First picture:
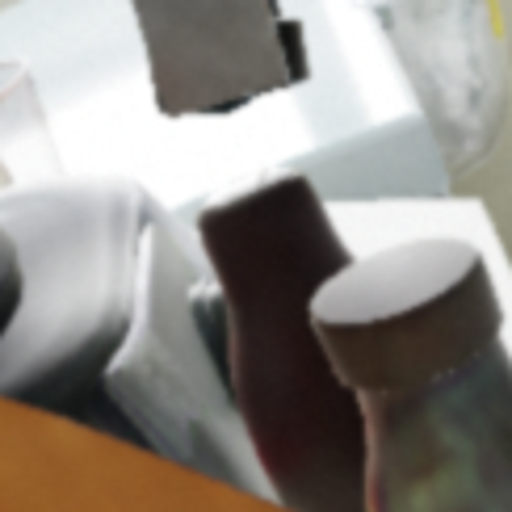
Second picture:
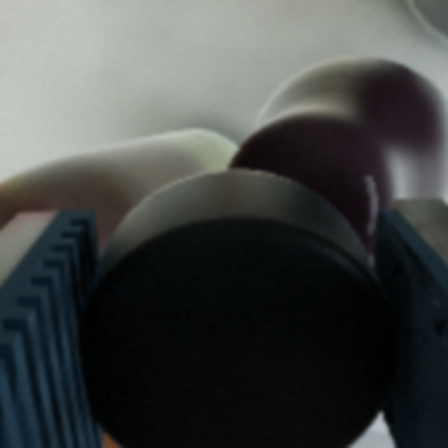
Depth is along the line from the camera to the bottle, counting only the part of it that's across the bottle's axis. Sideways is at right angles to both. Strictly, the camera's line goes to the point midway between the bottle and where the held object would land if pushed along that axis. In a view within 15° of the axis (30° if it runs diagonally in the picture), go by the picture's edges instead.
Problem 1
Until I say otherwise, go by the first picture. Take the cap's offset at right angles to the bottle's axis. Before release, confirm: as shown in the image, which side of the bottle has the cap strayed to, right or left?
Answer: Right

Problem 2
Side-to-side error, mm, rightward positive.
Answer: 6.1 mm

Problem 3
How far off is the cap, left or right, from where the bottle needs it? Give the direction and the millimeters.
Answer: 6.1 mm right

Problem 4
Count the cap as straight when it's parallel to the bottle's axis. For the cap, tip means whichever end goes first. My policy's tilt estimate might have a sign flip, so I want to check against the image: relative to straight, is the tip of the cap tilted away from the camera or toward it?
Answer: The tip is tilted toward the camera.

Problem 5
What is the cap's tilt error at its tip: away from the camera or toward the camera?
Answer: The tip is off by 18° toward the camera.

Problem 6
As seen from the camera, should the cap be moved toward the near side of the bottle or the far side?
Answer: far

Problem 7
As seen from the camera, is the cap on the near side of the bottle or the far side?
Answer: near

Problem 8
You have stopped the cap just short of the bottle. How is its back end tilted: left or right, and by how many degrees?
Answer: Right, 13°

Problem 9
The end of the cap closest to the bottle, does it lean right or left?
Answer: It leans left.

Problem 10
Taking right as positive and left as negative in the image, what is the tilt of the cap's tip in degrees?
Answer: -13°
